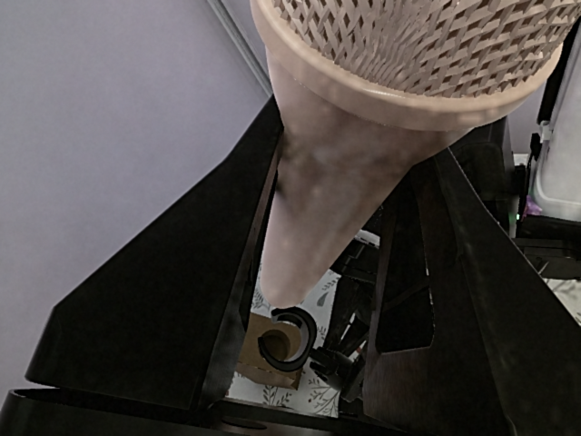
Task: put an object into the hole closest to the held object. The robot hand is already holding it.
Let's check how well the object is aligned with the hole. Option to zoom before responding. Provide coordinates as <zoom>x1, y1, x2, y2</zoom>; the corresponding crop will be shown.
<zoom>90, 116, 410, 436</zoom>
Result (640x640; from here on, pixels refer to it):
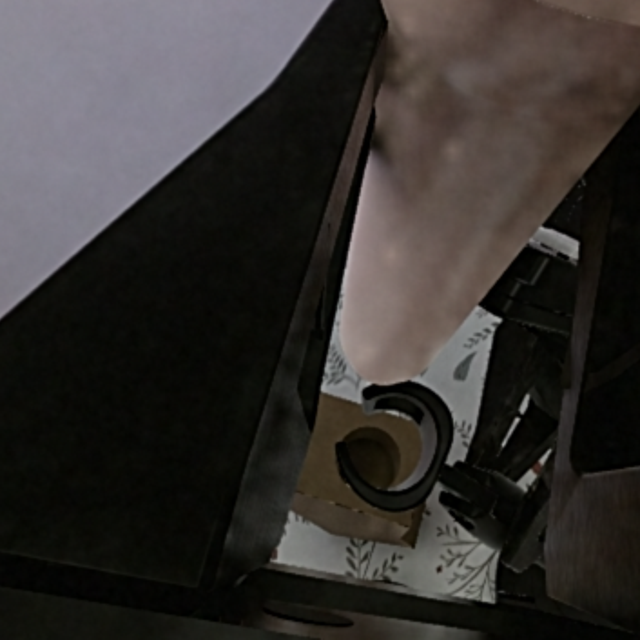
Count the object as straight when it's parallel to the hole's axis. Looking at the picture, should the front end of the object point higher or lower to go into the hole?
lower
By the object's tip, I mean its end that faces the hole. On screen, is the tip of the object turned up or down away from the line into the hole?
up
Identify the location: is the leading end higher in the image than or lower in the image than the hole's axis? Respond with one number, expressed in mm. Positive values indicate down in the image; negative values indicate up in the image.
9.3
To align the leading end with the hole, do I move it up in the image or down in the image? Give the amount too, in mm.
up, 9.3 mm
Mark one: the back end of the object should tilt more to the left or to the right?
right
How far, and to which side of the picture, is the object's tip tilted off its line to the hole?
2° to the right
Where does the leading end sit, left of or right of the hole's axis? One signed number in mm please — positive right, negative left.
-17.2
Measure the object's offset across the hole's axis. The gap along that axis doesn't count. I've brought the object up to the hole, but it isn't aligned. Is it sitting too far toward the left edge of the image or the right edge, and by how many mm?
The left edge, 17.2 mm
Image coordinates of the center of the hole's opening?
[368, 459]
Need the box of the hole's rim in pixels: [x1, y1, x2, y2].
[336, 426, 400, 493]
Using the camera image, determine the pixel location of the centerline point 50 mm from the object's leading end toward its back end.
[401, 304]
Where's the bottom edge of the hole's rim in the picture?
[367, 493]
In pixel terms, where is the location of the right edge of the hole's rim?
[400, 460]
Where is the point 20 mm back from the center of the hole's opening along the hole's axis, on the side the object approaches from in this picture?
[373, 450]
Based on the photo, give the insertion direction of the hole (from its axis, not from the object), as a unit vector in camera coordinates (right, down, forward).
[-0.15, 0.53, 0.83]
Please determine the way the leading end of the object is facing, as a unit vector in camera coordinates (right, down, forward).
[-0.12, 0.41, 0.90]
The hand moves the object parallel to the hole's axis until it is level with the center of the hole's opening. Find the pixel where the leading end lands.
[337, 475]
